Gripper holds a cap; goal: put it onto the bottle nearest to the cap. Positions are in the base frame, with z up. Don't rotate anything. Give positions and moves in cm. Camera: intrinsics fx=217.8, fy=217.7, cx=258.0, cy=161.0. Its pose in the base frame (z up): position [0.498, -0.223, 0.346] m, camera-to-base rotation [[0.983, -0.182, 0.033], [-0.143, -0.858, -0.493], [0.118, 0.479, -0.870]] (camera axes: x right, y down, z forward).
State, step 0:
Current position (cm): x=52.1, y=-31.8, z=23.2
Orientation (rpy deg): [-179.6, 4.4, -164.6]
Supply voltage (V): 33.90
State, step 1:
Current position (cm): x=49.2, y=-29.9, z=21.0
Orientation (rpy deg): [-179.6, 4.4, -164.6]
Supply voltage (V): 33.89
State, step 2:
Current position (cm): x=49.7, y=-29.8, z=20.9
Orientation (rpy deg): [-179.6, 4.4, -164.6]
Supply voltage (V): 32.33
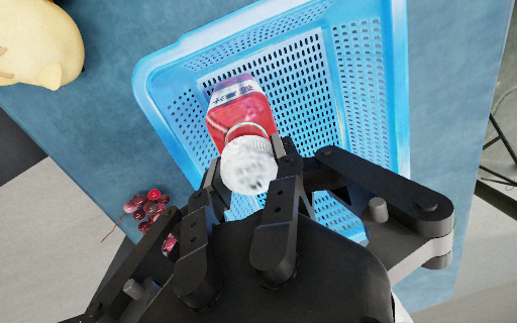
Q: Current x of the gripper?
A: 49.7
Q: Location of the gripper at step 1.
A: x=49.2, y=-29.9, z=21.0
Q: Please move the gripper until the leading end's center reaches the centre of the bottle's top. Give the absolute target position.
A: x=49.7, y=-29.6, z=20.4
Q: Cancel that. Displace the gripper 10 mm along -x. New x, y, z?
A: x=48.7, y=-29.8, z=20.9
